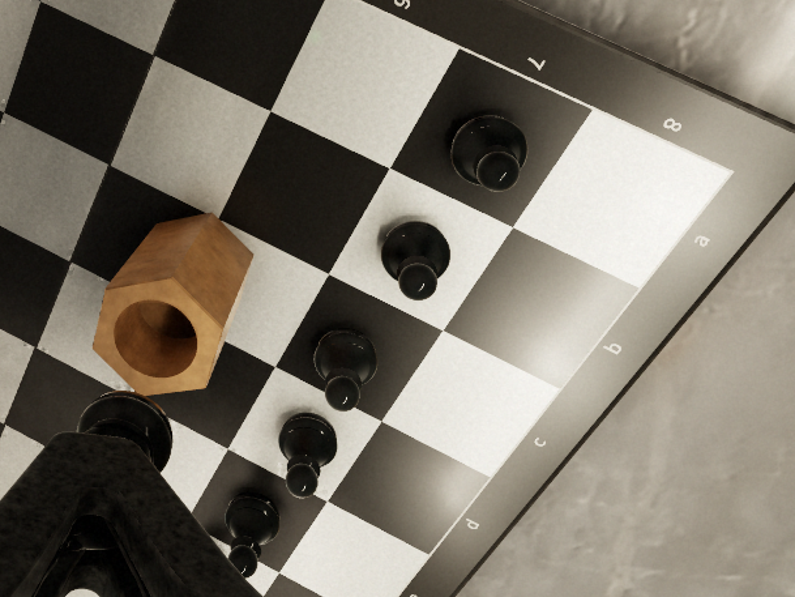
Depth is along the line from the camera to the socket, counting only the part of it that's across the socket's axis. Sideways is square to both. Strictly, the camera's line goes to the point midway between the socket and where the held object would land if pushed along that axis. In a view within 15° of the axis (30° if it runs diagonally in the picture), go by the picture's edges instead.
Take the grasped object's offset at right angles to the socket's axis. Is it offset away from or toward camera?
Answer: Away
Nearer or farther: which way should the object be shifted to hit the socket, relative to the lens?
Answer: Nearer
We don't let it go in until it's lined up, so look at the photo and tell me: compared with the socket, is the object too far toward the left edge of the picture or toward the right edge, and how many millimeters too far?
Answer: Toward the right edge, 4.1 mm
